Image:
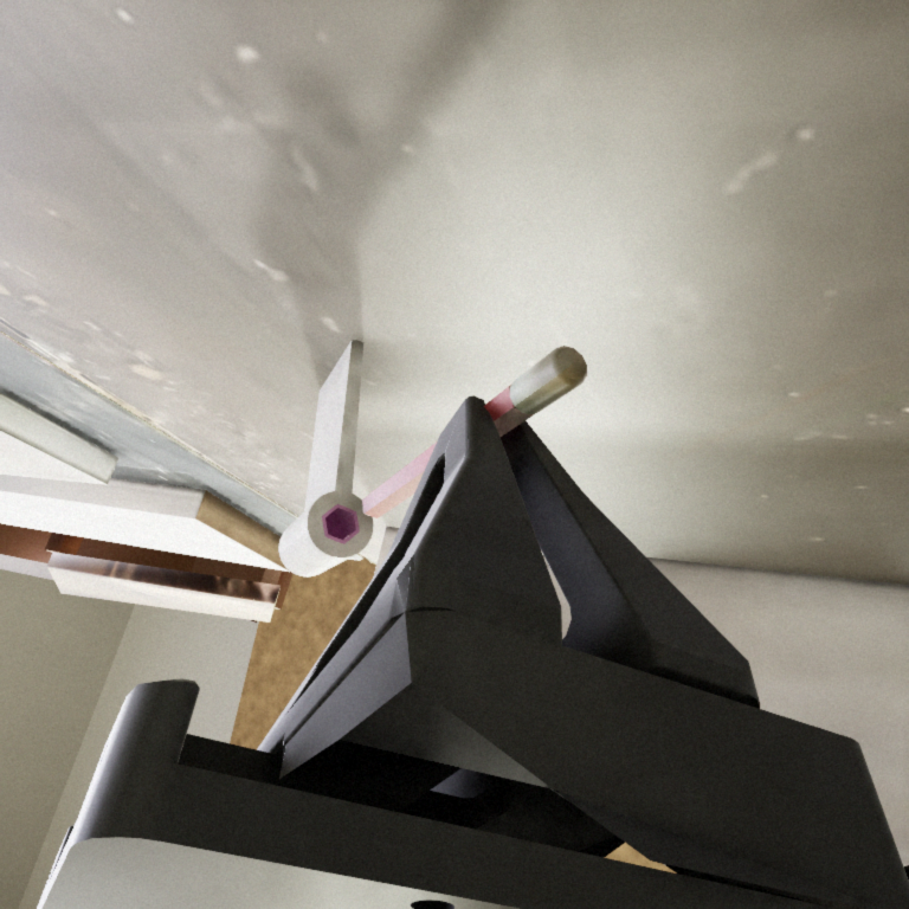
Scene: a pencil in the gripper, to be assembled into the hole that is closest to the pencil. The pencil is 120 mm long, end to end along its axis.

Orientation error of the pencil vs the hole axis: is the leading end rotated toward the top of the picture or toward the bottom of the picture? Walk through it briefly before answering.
Leading end at (364, 512)
50 mm back along its center line: (423, 470)
If it were straight, that would be at (416, 475)
The difference has a component of 6.2 px toward the top of the picture
At about 3.77 px/mm, that's 6.2 / 3.77 = 1.6 mm
Its rear end leans asin(1.6 / 50) = 2° that way, so its leading end points toward the bottom of the picture
=> Down
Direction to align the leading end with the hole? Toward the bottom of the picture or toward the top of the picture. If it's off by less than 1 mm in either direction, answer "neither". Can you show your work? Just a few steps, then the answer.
Leading end at (364, 512), hole at (340, 523)
Gap along the axis ≈ 0.9 mm
Pushed straight in, it lands at (363, 512)
Its miss has a component of 12.7 px toward the top of the picture
Scale that way ≈ 3.13 px/mm
Offset = 12.7 / 3.13 = 4.1 mm
=> Down
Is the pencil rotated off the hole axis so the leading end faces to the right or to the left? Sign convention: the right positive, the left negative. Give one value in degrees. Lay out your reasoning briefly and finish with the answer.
Leading end at (364, 512)
50 mm back along its center line: (423, 470)
If it were straight, that would be at (416, 475)
The difference has a component of 6.9 px to the right
At about 3.7 px/mm, that's 6.9 / 3.7 = 1.9 mm
Its rear end leans asin(1.9 / 50) = 2° that way, so its leading end points to the left
=> -2
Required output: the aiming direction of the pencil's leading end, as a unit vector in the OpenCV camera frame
[-0.41, 0.29, 0.87]
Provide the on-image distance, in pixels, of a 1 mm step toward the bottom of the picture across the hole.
3.2
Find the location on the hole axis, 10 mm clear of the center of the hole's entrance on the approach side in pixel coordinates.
(348, 518)
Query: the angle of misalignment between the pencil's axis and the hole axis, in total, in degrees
3
